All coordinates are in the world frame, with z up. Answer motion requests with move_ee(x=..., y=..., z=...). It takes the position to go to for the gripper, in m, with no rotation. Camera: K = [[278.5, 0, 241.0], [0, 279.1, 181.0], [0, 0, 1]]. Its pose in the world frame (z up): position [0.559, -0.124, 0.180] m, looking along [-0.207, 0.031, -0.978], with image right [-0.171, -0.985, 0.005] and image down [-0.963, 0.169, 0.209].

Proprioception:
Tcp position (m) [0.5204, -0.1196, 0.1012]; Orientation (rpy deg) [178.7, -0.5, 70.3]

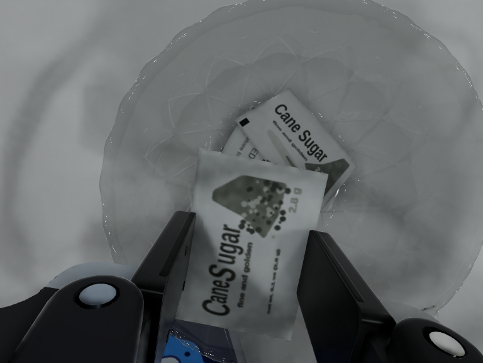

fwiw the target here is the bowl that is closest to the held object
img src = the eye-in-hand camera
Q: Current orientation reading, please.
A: [178.7, -0.5, 70.3]

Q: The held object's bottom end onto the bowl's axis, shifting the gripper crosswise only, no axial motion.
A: move_ee(x=0.5286, y=-0.1367, z=0.1012)
